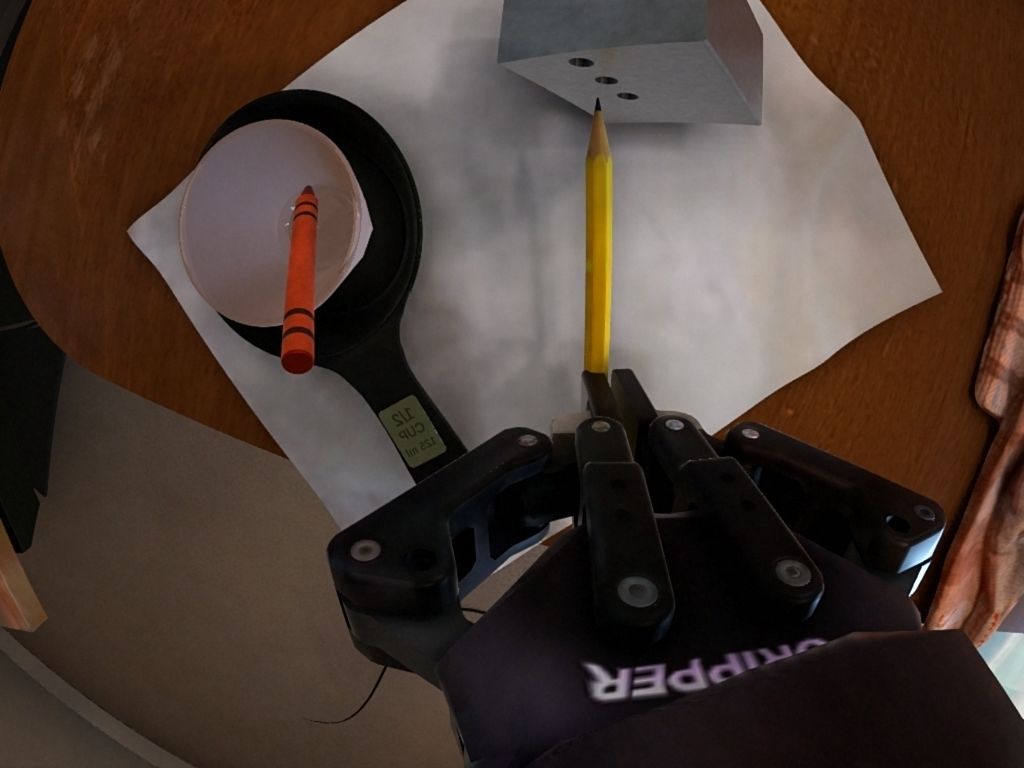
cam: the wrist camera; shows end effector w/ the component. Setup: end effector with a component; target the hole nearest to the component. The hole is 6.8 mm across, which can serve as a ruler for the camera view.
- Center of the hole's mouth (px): [606, 80]
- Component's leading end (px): [597, 97]
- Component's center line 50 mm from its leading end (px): [598, 263]
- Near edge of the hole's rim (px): [606, 76]
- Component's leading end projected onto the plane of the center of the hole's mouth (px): [598, 83]
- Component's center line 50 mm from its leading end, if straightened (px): [582, 263]
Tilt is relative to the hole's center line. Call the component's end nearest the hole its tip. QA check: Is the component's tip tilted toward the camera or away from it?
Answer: The tip is tilted 7° toward the camera.
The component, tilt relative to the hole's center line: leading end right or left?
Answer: Left
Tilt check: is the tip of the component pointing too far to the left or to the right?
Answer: left
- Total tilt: 9°
